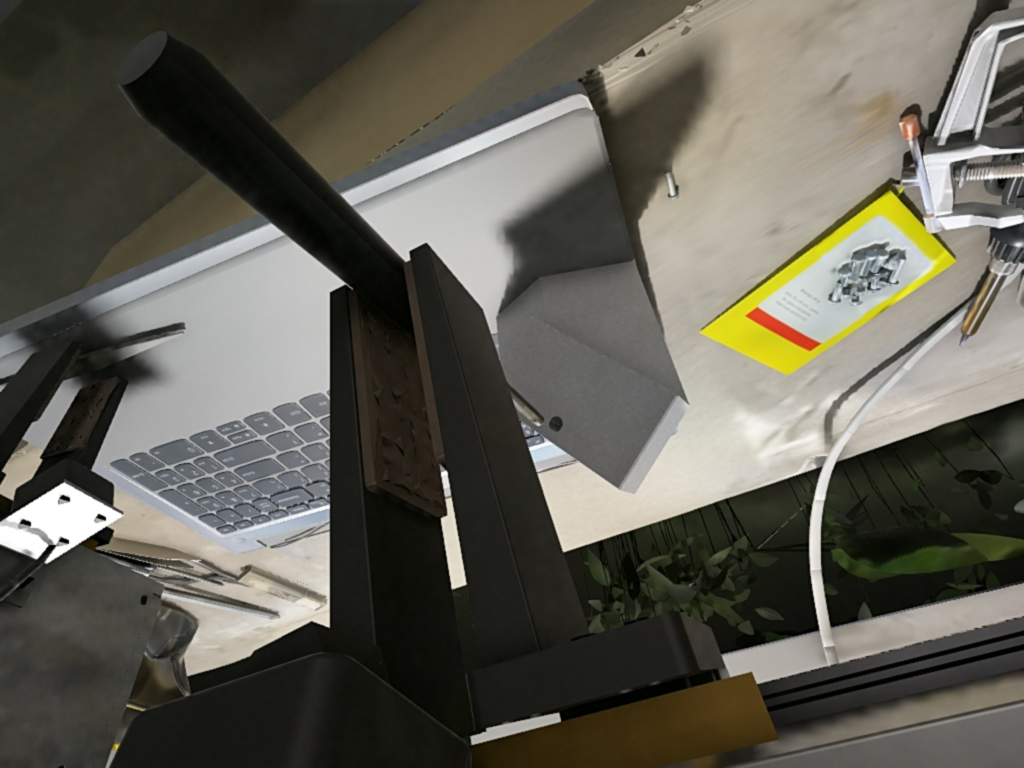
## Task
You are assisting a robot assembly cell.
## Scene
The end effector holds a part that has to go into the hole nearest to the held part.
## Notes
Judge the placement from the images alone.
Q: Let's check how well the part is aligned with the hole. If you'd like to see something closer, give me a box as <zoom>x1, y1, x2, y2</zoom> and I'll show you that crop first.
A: <zoom>460, 360, 610, 510</zoom>
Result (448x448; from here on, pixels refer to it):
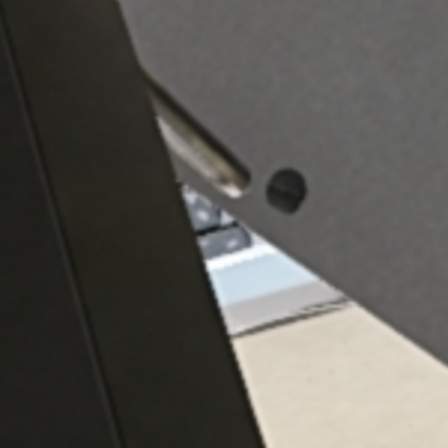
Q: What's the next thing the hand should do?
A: Tilt the part's back end 9° down in the image and 2° away from the camera, pivoting on its leading end. Shift the part 1.8 mm up in the image and 6.7 mm away from the camera. Then guide it straight in.
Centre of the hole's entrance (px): (286, 191)
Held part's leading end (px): (248, 191)
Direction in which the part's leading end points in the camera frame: [0.39, 0.38, 0.84]
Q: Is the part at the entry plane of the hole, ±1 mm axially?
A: No
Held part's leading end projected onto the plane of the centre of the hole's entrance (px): (323, 223)
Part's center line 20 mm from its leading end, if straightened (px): (164, 156)
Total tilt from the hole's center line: 9°
